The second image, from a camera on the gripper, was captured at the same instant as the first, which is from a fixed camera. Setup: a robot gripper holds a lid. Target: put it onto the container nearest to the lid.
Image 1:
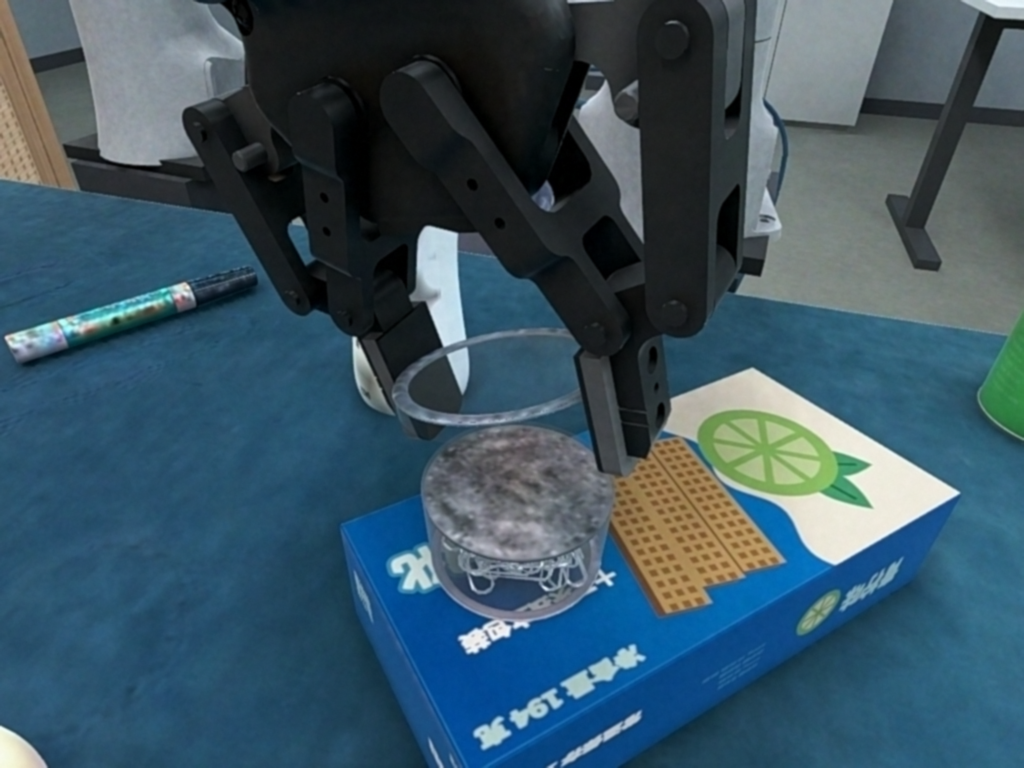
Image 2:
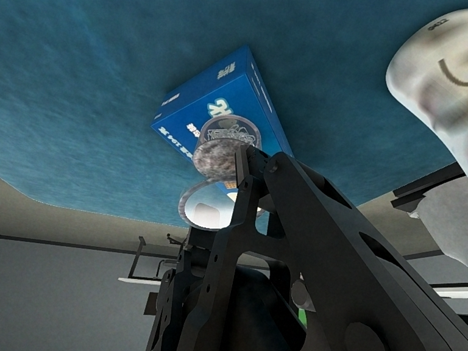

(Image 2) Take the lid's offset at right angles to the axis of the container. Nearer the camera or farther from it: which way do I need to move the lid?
Farther from it.
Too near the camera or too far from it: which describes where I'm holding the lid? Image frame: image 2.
Too near the camera.
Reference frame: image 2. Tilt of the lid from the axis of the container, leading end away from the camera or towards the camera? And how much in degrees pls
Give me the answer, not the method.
away, 11 degrees
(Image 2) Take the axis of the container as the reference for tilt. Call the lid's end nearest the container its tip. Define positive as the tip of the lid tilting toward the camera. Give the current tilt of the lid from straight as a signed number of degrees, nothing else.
-11
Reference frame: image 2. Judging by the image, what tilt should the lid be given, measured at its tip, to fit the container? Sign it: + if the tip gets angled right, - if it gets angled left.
11°
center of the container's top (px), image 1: (518, 485)
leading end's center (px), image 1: (507, 389)
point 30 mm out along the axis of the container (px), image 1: (520, 407)
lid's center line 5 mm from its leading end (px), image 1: (504, 372)
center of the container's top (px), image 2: (227, 164)
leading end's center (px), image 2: (224, 201)
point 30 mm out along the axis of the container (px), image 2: (224, 196)
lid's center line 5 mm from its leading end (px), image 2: (225, 207)
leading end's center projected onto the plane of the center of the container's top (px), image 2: (228, 161)
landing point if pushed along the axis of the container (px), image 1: (505, 483)
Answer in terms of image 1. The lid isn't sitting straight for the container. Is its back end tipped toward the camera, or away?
Away
